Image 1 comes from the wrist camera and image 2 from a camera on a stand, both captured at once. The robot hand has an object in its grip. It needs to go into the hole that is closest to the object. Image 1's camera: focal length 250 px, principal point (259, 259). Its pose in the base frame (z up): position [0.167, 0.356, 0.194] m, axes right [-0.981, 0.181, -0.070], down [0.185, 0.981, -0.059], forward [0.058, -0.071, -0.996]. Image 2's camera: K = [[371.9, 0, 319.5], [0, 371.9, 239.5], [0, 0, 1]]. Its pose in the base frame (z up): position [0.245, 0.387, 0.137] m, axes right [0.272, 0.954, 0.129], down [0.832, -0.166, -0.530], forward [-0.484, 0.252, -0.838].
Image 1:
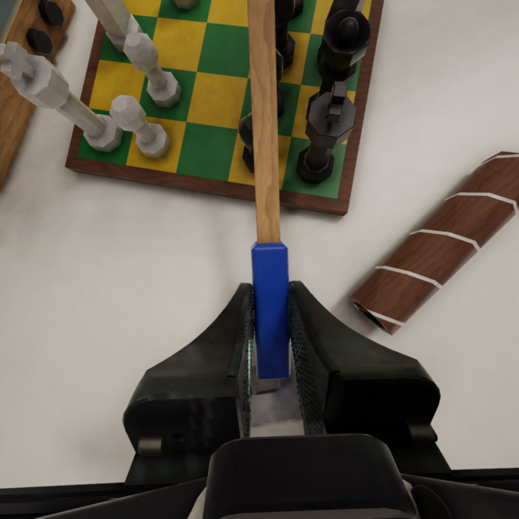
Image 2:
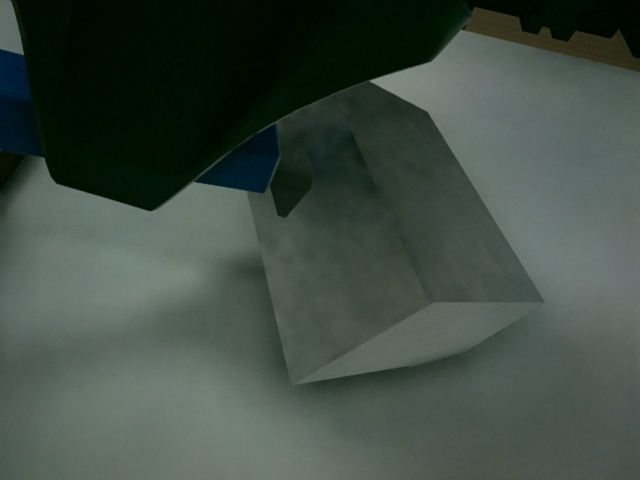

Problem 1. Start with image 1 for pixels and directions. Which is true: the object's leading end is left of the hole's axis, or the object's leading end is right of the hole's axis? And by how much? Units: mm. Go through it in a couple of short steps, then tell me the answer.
Leading end at (272, 371), hole at (262, 378)
Gap along the axis ≈ 3.3 mm
Pushed straight in, it lands at (274, 376)
Its miss has a component of 11.7 px right
Scale that way ≈ 1.99 px/mm
Offset = 11.7 / 1.99 = 5.9 mm
=> 5.9 mm right
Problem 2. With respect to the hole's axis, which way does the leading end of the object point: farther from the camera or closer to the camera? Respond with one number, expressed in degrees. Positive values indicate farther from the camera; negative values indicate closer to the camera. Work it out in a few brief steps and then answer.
If it were straight, the object would be seen about 42° from end-on
It's seen about 54° from end-on
Its rear end leans 54 - 42 = 12° farther from the camera, so its leading end points closer to the camera
=> -12
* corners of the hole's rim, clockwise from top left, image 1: (246, 367), (277, 362), (281, 391), (245, 396)
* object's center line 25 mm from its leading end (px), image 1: (271, 325)
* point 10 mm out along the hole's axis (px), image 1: (258, 364)
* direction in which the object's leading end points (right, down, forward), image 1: [0.04, 0.98, 0.21]
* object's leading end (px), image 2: (273, 157)
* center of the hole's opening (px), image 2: (289, 177)
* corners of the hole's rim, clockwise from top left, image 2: (299, 129), (317, 181), (280, 224), (266, 174)
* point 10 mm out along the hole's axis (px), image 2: (254, 168)
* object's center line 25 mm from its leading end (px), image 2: (169, 136)
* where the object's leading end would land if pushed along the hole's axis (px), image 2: (284, 160)
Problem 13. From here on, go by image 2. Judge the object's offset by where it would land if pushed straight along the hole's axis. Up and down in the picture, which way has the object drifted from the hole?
Up
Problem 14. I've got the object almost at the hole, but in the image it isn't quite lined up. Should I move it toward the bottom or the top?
bottom
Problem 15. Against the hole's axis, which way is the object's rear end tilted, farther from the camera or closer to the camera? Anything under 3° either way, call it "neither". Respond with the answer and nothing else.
farther
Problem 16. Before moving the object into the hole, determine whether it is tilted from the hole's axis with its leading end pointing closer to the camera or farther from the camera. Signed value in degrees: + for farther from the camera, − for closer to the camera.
-15
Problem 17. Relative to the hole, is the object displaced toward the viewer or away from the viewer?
Away from the viewer
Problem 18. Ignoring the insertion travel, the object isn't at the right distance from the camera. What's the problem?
It's too far from the camera.
